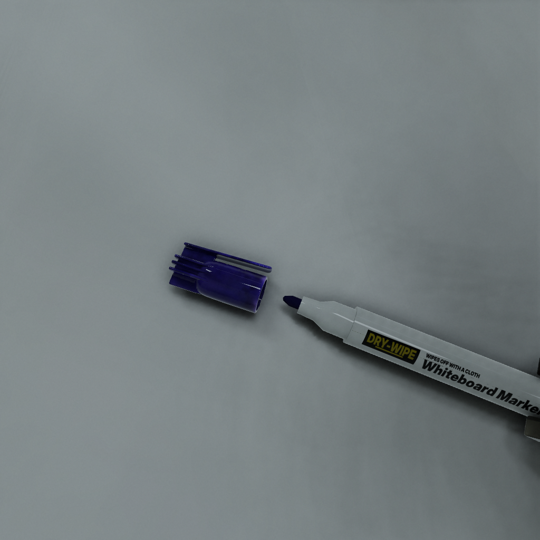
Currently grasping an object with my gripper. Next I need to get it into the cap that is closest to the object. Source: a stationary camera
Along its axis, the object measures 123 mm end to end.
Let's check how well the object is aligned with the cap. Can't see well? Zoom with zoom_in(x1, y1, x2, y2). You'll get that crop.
zoom_in(240, 210, 370, 340)
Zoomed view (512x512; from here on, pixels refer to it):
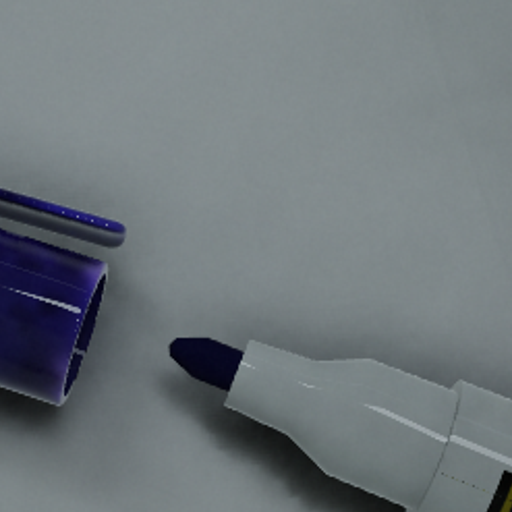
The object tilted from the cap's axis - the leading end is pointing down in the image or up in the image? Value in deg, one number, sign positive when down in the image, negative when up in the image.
-4
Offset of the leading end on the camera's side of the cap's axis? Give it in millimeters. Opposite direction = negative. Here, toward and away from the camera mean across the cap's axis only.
0
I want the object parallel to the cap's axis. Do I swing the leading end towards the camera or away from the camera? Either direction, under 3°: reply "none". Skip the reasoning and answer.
none
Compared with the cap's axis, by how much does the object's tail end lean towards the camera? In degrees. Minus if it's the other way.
+1
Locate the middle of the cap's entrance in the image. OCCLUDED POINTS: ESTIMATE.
(84, 334)
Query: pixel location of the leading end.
(168, 344)
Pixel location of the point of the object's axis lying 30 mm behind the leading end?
(447, 455)
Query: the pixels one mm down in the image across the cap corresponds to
9.8
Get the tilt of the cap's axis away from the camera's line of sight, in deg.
84°
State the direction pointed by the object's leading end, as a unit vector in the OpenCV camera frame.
[-0.92, -0.36, 0.12]
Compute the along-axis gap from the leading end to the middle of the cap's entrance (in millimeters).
9 mm
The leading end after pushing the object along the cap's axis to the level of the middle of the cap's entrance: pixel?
(89, 319)
